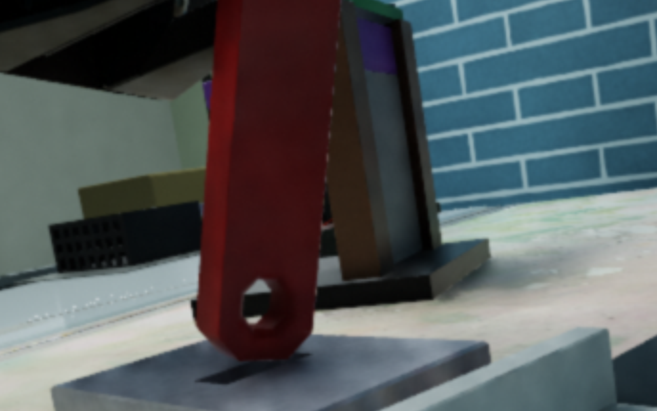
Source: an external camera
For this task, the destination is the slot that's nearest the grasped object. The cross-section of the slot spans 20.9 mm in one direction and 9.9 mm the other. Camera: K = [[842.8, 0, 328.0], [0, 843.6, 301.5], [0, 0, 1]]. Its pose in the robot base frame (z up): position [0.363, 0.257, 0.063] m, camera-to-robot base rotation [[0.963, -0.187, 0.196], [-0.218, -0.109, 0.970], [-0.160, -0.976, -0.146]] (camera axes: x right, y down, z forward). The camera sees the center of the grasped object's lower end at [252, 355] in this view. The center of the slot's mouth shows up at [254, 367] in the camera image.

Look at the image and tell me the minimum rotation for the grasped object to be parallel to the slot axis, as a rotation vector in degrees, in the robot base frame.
[-2, -14, 0]
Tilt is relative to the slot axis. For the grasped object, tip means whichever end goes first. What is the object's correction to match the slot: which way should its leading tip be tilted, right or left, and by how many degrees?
Right, 14 degrees
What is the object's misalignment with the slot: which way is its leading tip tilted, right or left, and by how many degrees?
Left, 14 degrees
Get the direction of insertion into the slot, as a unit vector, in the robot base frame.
[0.00, 0.00, -1.00]
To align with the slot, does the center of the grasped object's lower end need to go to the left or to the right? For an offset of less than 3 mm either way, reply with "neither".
neither
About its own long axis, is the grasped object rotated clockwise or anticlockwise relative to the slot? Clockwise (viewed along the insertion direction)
Clockwise
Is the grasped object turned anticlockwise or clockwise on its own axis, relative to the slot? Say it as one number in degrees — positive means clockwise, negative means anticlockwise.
10
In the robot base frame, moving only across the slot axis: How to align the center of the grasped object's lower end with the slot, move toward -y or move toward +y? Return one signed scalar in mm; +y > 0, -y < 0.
-0.7
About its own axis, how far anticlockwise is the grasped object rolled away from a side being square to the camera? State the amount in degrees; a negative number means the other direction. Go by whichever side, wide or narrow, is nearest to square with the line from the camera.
30
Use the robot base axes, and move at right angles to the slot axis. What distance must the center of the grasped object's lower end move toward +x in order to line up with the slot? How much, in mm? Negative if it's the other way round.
-0.1
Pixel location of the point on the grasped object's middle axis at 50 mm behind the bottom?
[274, 78]
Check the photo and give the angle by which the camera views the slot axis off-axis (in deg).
78°
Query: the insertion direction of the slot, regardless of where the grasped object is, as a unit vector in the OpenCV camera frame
[0.16, 0.98, 0.15]
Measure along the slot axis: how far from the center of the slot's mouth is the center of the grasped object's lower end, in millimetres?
2.0 mm
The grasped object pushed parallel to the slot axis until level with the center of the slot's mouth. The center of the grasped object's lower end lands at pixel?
[254, 366]
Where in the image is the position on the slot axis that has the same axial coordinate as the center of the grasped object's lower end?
[252, 356]
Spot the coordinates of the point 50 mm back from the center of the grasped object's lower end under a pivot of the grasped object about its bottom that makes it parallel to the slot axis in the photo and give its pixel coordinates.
[203, 80]
